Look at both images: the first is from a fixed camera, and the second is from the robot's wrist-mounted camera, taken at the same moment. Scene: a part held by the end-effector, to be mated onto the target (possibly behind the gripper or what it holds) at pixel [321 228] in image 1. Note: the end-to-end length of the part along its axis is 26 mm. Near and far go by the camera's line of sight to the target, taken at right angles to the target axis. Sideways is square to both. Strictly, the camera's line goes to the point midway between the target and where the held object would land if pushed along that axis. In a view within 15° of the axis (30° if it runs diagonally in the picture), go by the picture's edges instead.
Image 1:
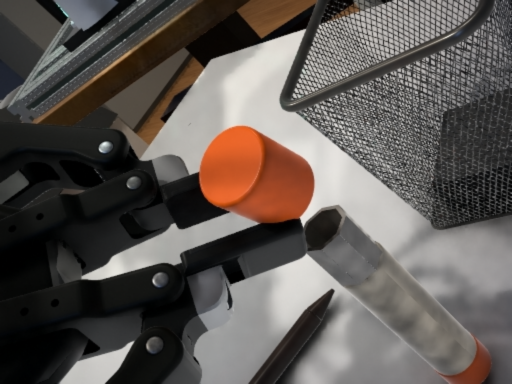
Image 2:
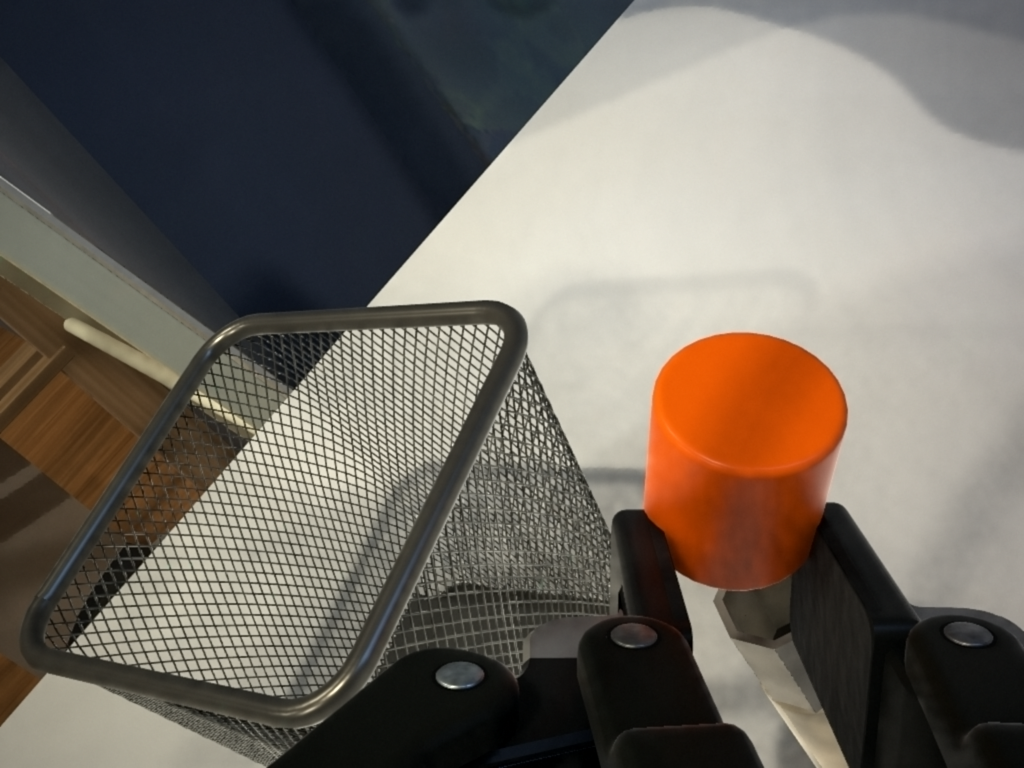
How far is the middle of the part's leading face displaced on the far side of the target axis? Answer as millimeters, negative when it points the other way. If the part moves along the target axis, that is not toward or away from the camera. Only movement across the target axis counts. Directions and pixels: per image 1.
0.1

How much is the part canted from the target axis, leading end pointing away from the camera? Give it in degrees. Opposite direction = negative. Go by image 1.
23

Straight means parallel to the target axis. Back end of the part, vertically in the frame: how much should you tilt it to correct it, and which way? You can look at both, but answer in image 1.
11°, up

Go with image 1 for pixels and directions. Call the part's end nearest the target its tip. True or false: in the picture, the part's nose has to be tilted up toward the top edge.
False
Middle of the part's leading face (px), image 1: [283, 190]
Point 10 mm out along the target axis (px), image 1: [302, 210]
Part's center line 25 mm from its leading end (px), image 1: [232, 166]
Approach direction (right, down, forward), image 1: [0.65, 0.61, 0.46]
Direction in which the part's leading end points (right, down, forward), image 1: [0.60, 0.28, 0.75]
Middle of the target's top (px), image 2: [773, 592]
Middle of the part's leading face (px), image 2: [728, 520]
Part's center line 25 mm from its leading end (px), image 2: [748, 404]
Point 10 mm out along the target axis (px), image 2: [752, 557]
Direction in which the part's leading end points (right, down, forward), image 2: [0.03, 0.67, 0.74]
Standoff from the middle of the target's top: 20.1 mm
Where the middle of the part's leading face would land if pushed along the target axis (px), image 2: [773, 592]
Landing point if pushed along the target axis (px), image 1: [321, 228]

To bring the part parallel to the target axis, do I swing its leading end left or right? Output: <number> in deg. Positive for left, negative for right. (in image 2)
-23
